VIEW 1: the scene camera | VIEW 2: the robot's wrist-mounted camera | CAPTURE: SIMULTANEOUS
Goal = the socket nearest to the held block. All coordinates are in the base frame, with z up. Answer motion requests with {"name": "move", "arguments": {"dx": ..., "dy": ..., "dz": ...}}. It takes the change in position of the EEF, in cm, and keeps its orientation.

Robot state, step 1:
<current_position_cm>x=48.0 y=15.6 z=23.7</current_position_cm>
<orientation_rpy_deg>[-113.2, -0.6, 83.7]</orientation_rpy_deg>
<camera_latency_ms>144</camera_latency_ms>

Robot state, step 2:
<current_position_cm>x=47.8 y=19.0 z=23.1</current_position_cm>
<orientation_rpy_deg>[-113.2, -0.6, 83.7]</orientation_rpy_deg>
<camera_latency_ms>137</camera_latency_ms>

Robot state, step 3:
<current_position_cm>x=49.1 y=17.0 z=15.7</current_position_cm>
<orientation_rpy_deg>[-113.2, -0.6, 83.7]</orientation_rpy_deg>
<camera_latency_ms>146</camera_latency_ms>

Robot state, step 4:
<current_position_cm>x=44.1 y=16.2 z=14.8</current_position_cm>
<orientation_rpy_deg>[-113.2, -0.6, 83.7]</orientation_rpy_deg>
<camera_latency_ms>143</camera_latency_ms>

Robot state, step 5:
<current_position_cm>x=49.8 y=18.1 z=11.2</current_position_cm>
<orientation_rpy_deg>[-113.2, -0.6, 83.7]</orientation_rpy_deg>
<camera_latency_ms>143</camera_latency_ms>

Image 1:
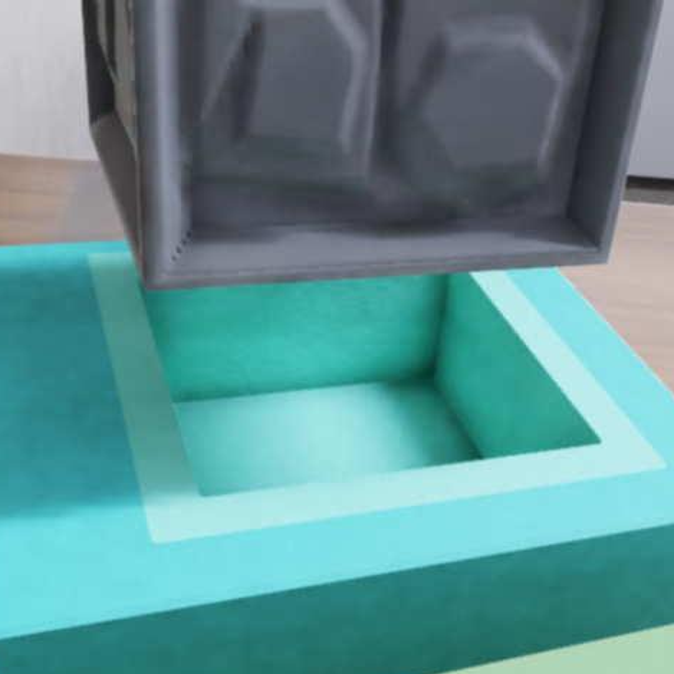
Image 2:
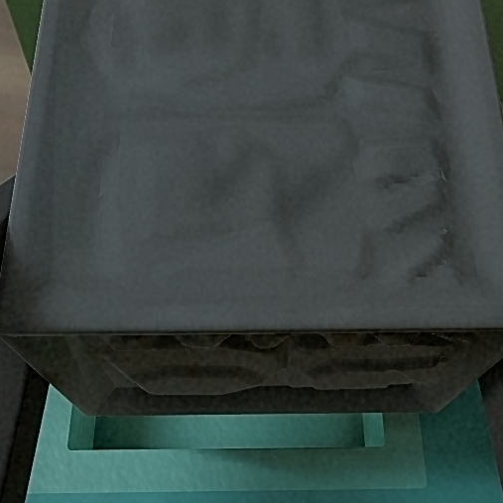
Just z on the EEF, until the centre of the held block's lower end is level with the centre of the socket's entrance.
{"name": "move", "arguments": {"dx": 0.0, "dy": 0.0, "dz": -2.4}}
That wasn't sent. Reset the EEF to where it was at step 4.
{"name": "move", "arguments": {"dx": -5.7, "dy": -1.9, "dz": 3.6}}
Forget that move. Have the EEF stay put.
{"name": "move", "arguments": {"dx": 0.0, "dy": 0.0, "dz": 0.0}}
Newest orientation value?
[-113.2, -0.6, 83.7]
